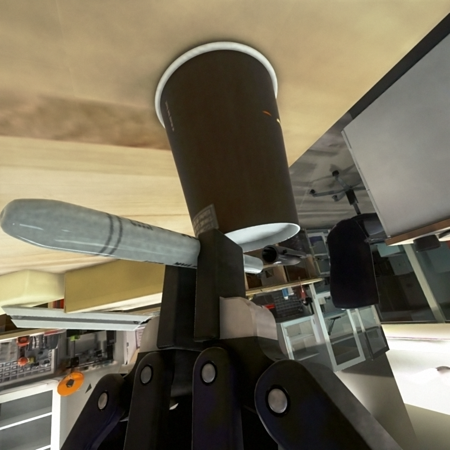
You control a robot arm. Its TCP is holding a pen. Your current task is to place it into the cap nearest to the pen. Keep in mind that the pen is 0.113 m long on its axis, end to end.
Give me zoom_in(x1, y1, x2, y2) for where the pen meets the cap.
zoom_in(210, 220, 310, 320)
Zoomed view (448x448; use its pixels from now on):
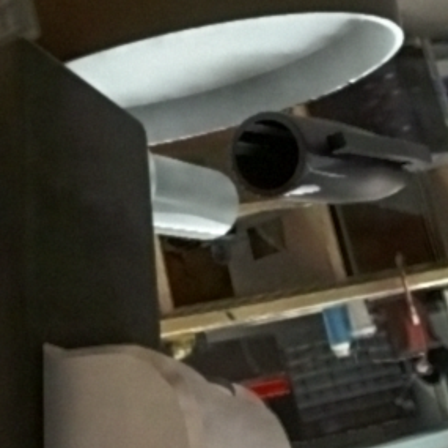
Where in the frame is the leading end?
(206, 204)
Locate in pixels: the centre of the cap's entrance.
(266, 154)
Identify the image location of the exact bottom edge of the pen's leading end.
(203, 239)
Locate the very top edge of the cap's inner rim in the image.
(268, 118)
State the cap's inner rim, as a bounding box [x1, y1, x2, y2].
[235, 119, 299, 190]
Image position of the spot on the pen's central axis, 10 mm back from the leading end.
(172, 197)
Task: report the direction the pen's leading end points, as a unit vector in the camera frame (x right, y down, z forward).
[0.52, 0.22, 0.82]
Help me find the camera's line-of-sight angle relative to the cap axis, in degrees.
27.6 deg
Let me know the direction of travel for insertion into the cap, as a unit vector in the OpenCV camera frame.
[0.61, 0.16, 0.77]
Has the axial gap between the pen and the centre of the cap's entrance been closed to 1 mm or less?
No
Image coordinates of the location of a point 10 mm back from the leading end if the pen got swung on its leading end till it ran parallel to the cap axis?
(164, 201)
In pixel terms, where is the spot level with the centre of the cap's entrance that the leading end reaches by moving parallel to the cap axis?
(280, 207)
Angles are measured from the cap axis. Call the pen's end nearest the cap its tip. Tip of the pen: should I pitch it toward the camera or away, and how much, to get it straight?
Toward, 5.9°
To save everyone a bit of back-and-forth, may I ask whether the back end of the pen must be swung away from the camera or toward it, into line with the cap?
Away
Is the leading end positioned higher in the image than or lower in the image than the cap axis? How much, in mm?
Lower, 7.4 mm
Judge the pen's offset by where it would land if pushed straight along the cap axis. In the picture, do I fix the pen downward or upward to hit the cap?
Fix it upward in the picture.
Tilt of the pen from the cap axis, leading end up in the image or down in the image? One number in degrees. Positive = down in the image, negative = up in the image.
3.8
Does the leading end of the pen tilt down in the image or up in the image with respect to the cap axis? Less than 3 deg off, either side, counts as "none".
Down
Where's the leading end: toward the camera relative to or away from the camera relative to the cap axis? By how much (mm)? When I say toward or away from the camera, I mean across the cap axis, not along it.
Toward, 2.7 mm
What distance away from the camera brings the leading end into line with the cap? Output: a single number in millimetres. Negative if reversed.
2.7
